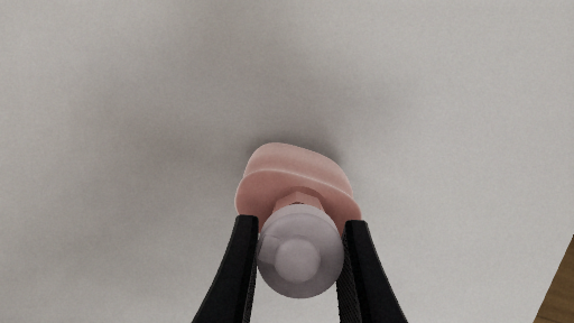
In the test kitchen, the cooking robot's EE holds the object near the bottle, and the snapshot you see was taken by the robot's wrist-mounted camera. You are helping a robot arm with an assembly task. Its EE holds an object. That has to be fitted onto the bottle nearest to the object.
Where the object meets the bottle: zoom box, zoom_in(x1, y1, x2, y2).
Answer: zoom_in(200, 170, 350, 320)
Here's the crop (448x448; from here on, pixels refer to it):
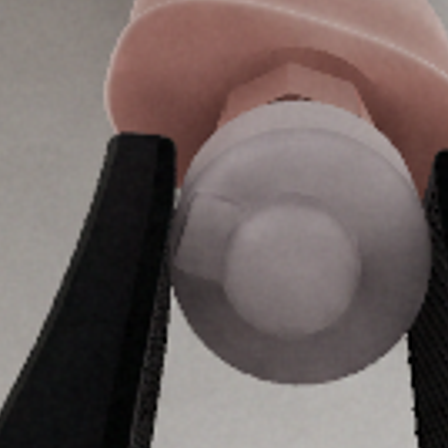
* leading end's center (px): (297, 216)
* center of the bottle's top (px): (297, 185)
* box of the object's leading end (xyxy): [178, 97, 417, 332]
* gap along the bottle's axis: 1.0 mm
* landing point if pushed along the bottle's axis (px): (297, 212)
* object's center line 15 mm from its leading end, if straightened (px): (298, 272)

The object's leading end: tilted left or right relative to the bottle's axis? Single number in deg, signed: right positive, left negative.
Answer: -1

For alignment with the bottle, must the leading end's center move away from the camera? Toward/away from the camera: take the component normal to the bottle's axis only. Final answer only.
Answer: no

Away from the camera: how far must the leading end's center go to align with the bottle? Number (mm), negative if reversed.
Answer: -3.1
